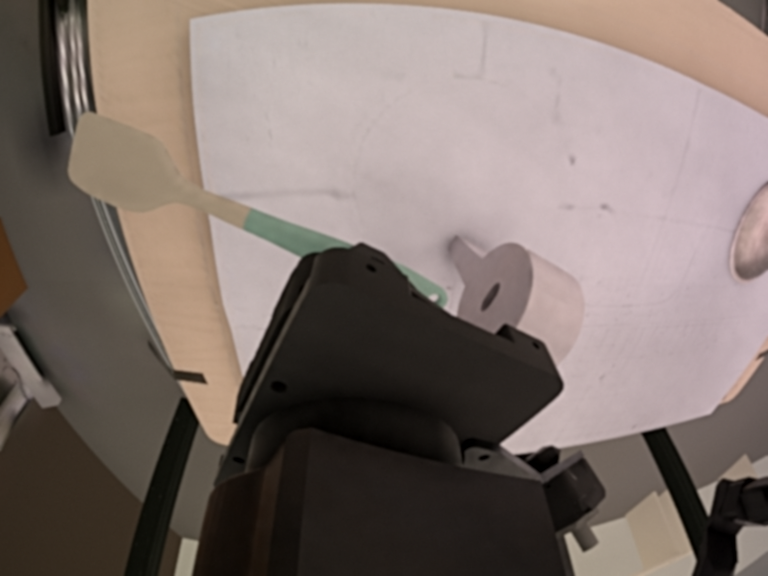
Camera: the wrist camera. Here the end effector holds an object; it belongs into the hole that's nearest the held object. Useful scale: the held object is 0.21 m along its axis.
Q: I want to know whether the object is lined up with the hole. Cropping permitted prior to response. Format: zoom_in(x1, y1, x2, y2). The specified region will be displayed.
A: zoom_in(380, 250, 530, 400)
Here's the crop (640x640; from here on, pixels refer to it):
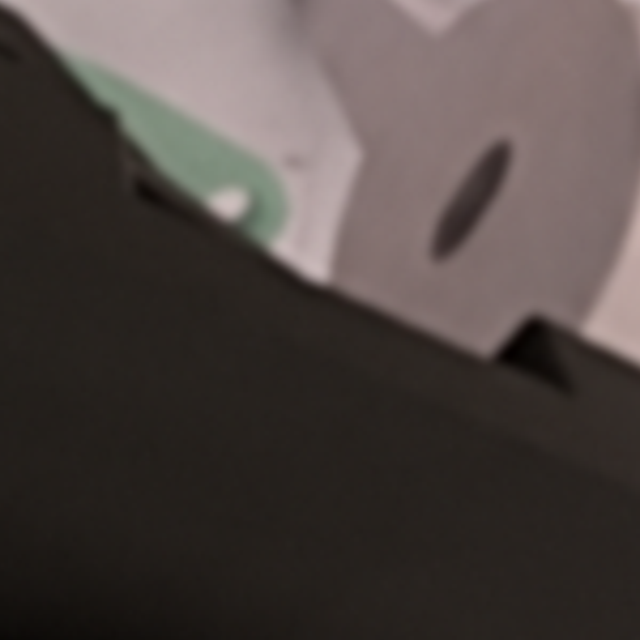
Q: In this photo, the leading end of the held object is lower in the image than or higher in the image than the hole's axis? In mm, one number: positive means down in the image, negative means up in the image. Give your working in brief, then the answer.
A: Leading end at (282,229), hole at (470,201)
Gap along the axis ≈ 29.3 mm
Pushed straight in, it lands at (468,307)
Its miss has a component of 97.7 px down in the image
Scale that way ≈ 7.63 px/mm
Offset = 97.7 / 7.63 = 12.8 mm
So: 12.8
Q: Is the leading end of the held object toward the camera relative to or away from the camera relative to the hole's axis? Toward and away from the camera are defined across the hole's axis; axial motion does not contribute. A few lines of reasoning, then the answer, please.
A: Leading end at (282,229), hole at (470,201)
Gap along the axis ≈ 29.3 mm
Pushed straight in, it lands at (468,307)
Its miss has a component of 39.9 px toward the camera
Scale that way ≈ 4.12 px/mm
Offset = 39.9 / 4.12 = 9.7 mm
So: Toward
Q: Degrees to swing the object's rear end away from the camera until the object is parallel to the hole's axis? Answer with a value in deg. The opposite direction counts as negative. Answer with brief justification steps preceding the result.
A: If it were straight, the object would be seen about 63° from end-on
It's seen about 64° from end-on
Its rear end leans 64 - 63 = 1° away from the camera, so its leading end points toward the camera
So: -1
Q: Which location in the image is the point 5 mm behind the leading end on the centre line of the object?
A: (247,215)
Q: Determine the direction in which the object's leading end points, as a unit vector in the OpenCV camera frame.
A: [0.88, 0.37, 0.29]
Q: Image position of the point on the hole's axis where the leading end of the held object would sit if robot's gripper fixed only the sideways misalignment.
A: (291,120)
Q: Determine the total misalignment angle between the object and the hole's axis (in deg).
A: 1°
